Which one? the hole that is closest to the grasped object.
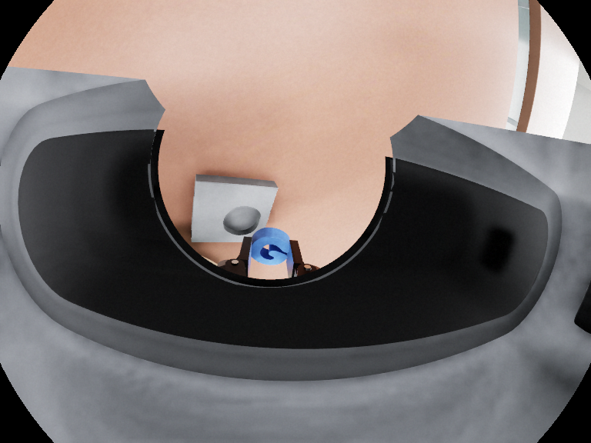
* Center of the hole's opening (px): (242, 220)
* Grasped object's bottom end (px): (270, 241)
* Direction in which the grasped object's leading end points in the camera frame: [-0.07, -0.60, 0.79]
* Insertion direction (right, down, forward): [-0.36, -0.62, 0.69]
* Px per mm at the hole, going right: 1.1
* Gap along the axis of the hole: 34.7 mm
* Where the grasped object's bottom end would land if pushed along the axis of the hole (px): (259, 215)
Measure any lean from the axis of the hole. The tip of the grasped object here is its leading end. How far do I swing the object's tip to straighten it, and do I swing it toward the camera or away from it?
7°, toward the camera
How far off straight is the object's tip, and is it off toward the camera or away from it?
7°, away from the camera
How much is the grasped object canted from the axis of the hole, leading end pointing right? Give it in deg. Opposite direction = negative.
17
